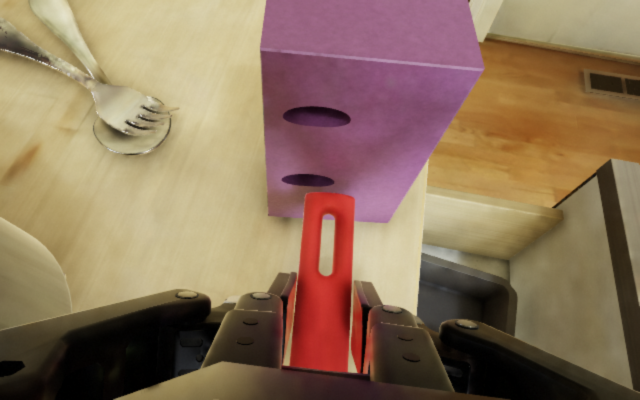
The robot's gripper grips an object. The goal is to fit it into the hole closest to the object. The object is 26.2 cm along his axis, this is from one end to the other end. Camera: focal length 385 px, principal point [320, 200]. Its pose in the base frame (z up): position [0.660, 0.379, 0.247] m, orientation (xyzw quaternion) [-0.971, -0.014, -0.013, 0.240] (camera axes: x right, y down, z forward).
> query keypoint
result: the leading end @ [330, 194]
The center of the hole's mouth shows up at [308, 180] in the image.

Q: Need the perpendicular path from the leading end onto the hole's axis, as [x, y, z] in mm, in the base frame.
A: [-10.0, 0.0, -0.2]
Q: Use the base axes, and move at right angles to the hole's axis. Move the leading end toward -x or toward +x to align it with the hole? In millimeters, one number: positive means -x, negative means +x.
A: 10
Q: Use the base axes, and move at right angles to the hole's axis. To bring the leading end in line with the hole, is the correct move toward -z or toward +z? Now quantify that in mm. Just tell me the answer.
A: 0 mm
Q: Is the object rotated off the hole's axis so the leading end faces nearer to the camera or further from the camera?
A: Nearer
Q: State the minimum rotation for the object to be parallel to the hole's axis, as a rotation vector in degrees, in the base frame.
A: [-2, 0, 4]
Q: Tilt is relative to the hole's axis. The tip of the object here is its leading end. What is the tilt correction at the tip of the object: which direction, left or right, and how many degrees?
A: Left, 4°
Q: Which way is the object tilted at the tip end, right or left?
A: Right
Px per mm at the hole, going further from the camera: 1.2
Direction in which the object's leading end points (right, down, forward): [0.08, -0.90, 0.43]
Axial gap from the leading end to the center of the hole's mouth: 7 mm
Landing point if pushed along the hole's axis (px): [330, 180]
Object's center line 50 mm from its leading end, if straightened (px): [329, 312]
